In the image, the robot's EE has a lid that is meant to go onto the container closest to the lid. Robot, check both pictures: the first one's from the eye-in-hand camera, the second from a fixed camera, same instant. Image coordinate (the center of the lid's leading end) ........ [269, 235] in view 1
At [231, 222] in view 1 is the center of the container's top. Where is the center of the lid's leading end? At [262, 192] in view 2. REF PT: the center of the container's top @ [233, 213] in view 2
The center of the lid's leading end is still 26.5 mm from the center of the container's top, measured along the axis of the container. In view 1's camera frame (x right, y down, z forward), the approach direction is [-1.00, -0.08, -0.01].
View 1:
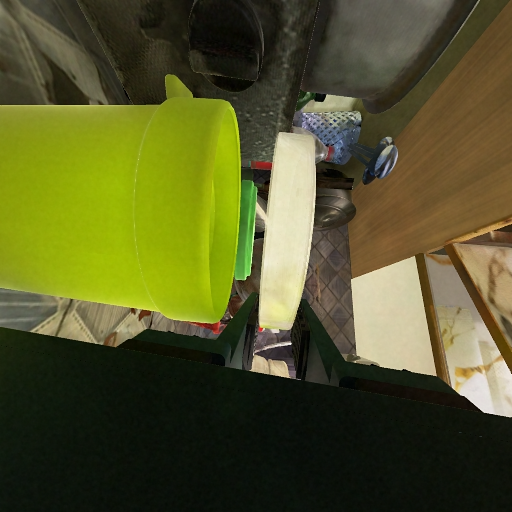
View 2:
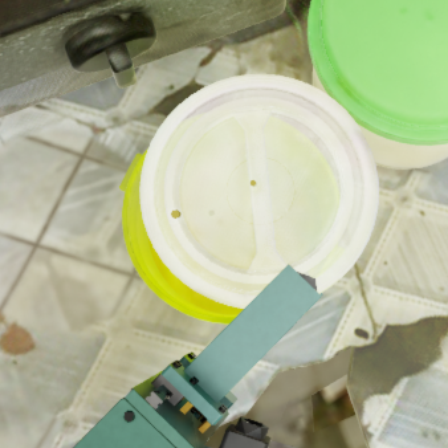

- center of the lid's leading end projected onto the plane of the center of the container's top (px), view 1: [233, 232]
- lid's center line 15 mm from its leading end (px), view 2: [260, 190]
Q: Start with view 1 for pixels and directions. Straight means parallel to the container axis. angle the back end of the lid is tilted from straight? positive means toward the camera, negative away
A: +6°
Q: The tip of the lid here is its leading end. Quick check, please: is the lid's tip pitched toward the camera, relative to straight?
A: No
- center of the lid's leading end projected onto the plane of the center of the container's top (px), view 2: [262, 199]
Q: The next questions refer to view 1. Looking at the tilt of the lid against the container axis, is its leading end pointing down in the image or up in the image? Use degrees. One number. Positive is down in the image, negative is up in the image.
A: 0
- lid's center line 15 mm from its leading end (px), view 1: [290, 237]
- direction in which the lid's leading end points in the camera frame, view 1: [-0.99, -0.10, 0.09]
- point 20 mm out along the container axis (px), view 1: [262, 225]
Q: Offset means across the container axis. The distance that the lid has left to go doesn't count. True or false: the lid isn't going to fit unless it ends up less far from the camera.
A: True
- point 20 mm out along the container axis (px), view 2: [232, 208]
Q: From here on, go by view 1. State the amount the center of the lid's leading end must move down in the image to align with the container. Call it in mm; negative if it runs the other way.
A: -6.5
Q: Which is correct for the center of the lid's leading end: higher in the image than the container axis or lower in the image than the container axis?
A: lower
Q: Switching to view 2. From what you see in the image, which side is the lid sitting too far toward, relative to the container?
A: The right
